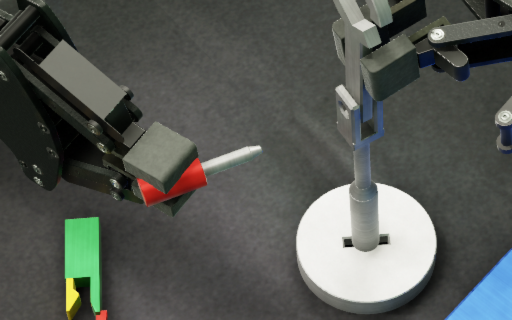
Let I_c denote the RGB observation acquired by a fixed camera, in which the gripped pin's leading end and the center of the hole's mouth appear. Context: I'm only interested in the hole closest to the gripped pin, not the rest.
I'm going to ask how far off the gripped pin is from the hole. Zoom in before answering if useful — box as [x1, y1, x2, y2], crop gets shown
[100, 0, 370, 270]
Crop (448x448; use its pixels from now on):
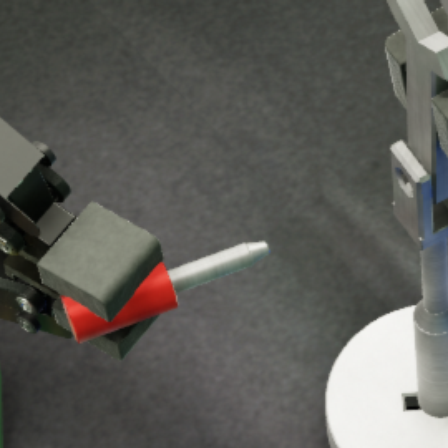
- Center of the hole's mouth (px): (404, 182)
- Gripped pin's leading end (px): (267, 247)
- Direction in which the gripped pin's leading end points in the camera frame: [0.93, -0.34, 0.12]
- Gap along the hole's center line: 34.5 mm
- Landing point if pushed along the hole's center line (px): (411, 174)
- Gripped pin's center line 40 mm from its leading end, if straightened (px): (97, 334)

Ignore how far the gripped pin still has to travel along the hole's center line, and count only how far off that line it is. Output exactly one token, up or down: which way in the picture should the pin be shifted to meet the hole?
down

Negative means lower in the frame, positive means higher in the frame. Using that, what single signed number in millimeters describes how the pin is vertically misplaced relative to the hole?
+0.9 mm

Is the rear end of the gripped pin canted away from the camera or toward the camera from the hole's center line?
Away

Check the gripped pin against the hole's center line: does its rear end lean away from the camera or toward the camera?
Away

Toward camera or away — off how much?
7.4 mm toward the camera.
